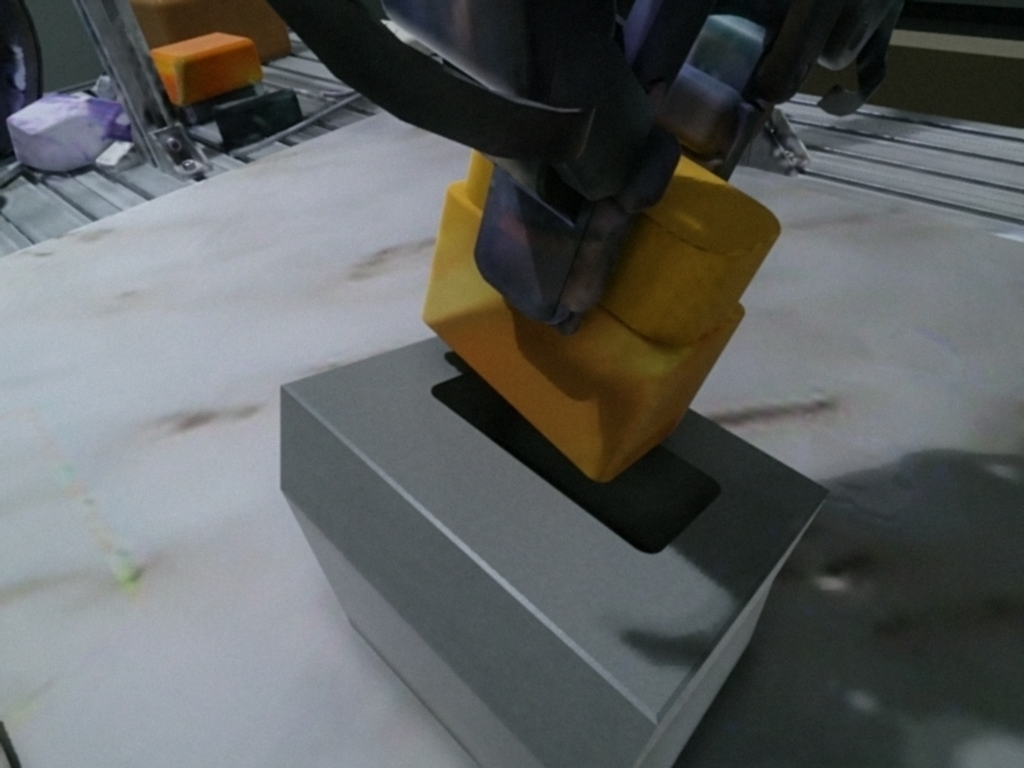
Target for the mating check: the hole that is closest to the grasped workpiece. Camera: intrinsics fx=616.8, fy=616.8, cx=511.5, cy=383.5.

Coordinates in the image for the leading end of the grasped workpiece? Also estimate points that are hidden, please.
(545, 369)

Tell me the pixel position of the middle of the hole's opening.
(571, 436)

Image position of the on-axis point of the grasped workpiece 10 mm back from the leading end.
(556, 340)

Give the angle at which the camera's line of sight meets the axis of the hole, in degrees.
55°

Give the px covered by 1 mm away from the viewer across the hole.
2.5

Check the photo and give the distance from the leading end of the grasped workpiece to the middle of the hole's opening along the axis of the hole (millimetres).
7.5 mm

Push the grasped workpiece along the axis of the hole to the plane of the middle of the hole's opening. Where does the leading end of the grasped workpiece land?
(538, 394)

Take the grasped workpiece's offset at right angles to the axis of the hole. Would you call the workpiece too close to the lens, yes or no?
No

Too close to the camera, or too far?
Too far.

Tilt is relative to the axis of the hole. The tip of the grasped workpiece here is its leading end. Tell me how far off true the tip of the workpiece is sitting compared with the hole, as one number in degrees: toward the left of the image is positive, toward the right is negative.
5°

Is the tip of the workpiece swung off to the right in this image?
No.

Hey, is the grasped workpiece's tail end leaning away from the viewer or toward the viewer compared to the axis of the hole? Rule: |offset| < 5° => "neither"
Toward

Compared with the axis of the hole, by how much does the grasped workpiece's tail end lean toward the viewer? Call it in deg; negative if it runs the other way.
11

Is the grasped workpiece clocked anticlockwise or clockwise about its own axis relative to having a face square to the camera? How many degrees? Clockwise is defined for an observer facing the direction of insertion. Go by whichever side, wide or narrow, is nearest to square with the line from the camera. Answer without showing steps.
Clockwise, 30°

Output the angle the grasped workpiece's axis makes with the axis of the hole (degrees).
12°
